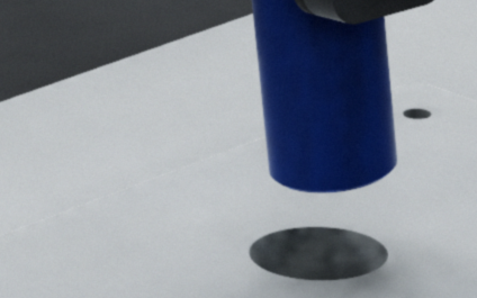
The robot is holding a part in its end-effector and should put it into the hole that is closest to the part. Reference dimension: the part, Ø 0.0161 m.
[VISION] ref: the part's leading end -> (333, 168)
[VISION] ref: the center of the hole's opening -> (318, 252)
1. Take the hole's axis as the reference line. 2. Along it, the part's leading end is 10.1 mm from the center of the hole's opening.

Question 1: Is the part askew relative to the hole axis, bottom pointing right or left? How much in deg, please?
Right, 6 deg
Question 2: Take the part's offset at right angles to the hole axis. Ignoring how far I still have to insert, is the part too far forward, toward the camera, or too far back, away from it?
It's too far back.
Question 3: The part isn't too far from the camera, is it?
Yes, it is.
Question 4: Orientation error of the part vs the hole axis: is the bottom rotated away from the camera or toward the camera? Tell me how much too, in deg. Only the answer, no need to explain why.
Away, 2 deg
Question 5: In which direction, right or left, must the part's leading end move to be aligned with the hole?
Left
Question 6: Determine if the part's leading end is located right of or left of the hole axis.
Right
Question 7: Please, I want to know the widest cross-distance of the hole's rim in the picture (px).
136 px
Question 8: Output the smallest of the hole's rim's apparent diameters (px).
52 px
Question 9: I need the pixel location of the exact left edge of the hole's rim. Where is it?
(249, 251)
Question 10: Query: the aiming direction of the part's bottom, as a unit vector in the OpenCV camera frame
[0.09, 0.91, 0.42]
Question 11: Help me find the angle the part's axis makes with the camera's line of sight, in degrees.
67 deg
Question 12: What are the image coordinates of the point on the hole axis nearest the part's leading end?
(320, 177)
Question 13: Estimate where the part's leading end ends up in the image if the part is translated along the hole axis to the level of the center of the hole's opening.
(331, 243)
